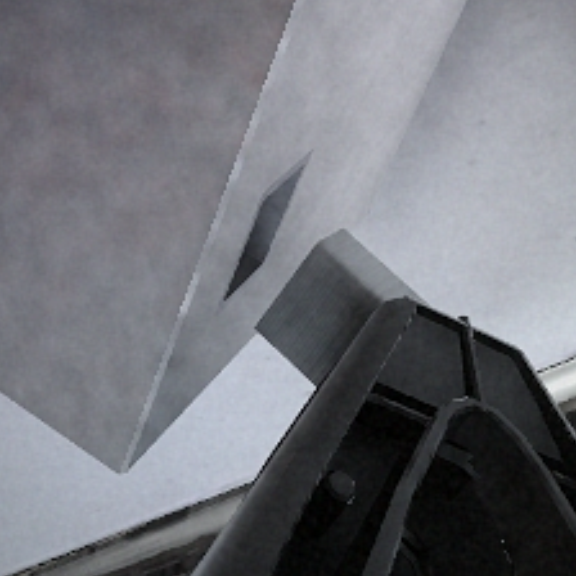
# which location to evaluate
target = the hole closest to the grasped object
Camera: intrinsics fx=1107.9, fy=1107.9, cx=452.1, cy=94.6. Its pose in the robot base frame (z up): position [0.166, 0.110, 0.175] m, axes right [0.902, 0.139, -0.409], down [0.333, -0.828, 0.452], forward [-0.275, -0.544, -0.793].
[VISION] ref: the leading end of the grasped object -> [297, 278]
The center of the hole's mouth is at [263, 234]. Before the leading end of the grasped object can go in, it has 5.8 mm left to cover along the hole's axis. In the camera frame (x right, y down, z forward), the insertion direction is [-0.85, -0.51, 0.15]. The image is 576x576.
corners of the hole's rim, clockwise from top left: [263, 200], [305, 163], [263, 263], [221, 304]
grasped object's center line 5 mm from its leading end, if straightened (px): [337, 304]
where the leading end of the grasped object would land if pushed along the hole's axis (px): [252, 249]
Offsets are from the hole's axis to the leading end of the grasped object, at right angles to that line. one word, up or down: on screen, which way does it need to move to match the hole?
up
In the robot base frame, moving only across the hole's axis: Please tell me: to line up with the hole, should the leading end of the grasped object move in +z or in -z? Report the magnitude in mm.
-z, 1.6 mm
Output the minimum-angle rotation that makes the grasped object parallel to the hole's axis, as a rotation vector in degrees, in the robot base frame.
[2, 7, 6]
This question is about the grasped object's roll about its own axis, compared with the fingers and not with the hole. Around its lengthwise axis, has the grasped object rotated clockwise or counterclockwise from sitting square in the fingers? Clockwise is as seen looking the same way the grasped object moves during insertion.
clockwise
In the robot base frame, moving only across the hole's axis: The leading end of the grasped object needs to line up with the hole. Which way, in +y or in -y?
+y
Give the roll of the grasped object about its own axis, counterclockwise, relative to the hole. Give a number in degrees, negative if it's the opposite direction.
-15
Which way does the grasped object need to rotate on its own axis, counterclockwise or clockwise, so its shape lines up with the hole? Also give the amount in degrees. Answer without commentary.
counterclockwise, 15°
